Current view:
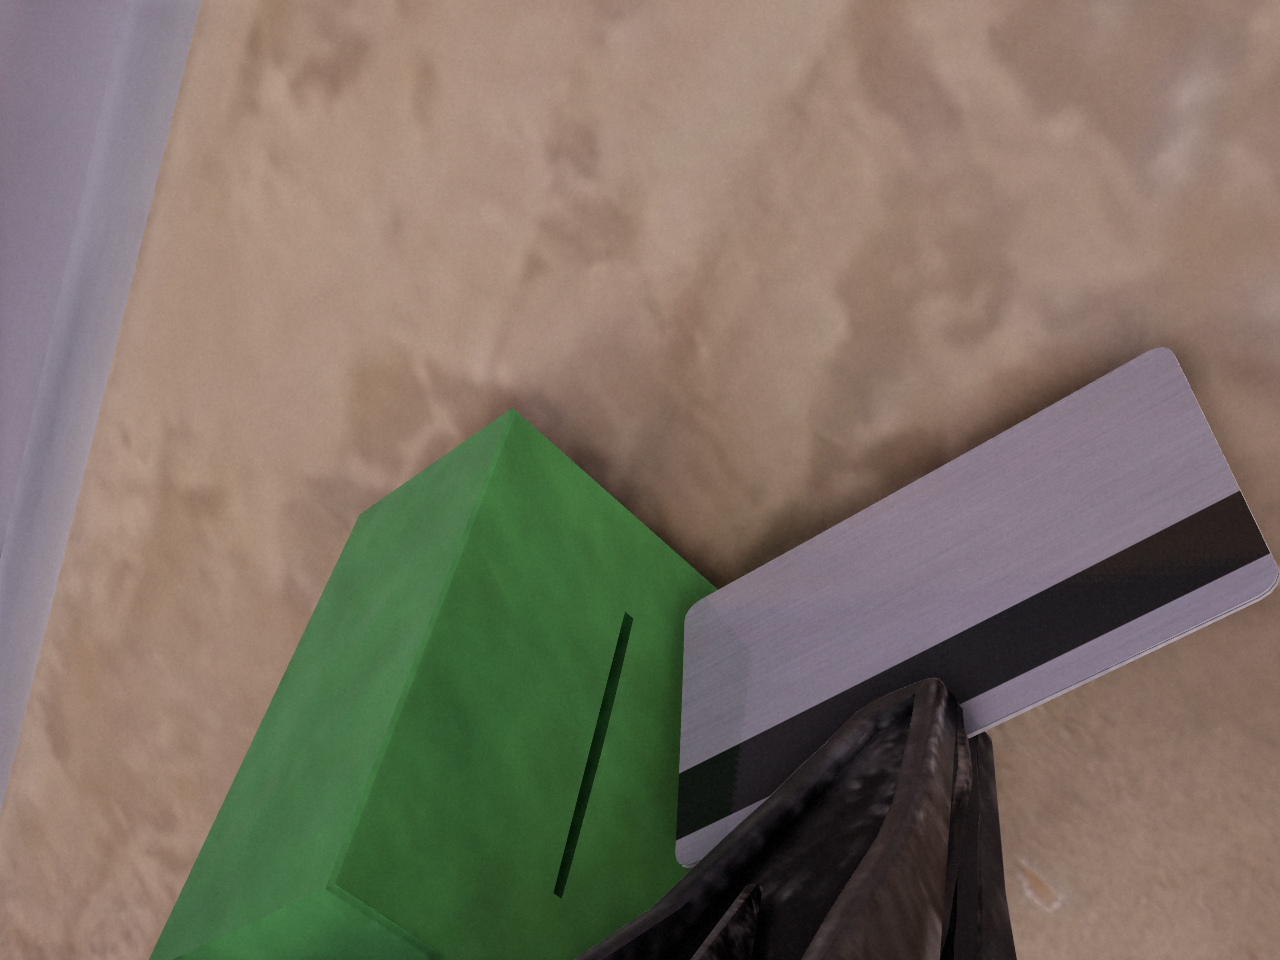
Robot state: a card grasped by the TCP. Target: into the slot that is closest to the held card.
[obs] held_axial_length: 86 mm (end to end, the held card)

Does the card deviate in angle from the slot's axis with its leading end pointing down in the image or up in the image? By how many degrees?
2 degrees down
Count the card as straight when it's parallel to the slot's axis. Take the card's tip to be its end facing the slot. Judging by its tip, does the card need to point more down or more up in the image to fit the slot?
up
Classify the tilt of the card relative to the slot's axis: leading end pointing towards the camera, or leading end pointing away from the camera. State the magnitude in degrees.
10 degrees towards
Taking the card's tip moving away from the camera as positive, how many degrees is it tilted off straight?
-10°
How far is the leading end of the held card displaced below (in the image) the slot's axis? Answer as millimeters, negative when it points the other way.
+3
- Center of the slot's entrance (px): [597, 743]
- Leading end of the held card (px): [682, 728]
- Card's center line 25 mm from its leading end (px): [820, 656]
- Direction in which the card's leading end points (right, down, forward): [-0.78, 0.48, 0.40]
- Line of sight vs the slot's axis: 50 degrees
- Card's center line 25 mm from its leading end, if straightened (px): [811, 669]
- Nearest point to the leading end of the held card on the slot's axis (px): [672, 708]
